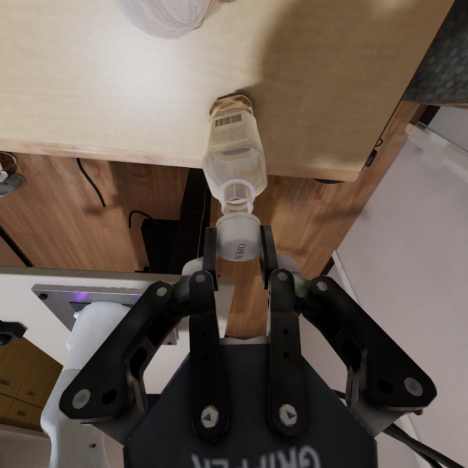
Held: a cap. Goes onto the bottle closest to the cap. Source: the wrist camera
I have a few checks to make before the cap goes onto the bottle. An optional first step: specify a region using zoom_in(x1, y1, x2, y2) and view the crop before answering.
zoom_in(180, 160, 290, 270)
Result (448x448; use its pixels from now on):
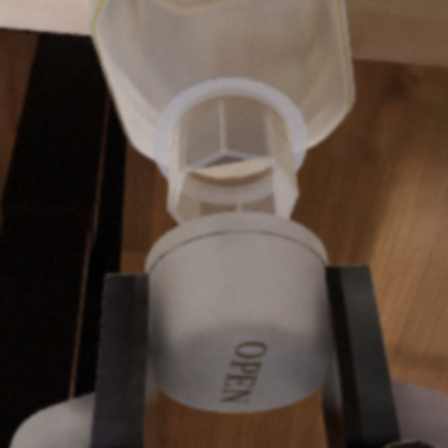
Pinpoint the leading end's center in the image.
[236, 267]
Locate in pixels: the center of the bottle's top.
[232, 202]
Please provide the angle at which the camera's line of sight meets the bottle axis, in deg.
38.8°
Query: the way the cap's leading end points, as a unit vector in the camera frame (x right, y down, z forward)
[-0.03, -0.83, 0.56]
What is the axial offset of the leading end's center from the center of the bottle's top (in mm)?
26 mm
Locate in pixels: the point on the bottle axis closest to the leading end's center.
[236, 296]
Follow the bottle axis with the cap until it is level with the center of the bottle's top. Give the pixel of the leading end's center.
[231, 174]
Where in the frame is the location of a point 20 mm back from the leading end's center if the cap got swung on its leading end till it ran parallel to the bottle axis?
[240, 354]
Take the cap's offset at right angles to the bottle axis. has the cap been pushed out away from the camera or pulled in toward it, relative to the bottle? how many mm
pulled in toward the camera, 7 mm
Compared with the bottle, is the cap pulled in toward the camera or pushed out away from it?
Pulled in
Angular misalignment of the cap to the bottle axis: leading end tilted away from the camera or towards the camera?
towards
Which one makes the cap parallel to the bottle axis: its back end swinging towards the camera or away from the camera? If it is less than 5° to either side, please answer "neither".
towards
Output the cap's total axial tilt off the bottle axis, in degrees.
11.2°
